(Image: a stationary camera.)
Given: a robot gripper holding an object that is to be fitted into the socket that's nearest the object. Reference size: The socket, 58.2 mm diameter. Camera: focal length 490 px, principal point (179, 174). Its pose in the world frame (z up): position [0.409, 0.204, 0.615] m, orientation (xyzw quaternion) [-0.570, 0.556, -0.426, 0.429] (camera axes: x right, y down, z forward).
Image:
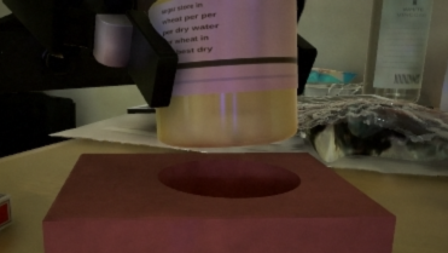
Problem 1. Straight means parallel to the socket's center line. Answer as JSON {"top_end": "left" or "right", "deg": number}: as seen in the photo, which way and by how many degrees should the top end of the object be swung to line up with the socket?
{"top_end": "right", "deg": 5}
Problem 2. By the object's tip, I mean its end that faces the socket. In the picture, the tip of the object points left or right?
right
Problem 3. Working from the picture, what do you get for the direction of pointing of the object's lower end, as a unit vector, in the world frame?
[-0.10, -0.07, -0.99]
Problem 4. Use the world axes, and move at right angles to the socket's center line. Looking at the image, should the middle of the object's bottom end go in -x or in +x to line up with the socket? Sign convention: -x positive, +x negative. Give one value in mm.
-2
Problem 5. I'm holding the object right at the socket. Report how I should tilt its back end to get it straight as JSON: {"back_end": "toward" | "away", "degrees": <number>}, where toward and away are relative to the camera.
{"back_end": "toward", "degrees": 6}
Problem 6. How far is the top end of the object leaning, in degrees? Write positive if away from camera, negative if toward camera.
+6°
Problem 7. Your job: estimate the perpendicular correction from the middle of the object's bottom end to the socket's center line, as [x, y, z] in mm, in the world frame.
[2.2, -1.4, 0.0]
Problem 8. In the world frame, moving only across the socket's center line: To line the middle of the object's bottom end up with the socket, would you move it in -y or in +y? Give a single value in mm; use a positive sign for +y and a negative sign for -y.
-1
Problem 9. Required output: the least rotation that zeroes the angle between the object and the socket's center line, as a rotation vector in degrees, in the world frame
[4, -6, 0]
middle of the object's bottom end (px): (226, 140)
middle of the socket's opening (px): (228, 176)
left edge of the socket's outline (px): (158, 173)
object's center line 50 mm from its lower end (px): (220, 10)
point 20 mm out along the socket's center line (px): (230, 128)
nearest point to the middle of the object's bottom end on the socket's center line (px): (229, 139)
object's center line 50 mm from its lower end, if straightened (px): (231, 8)
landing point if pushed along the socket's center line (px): (225, 177)
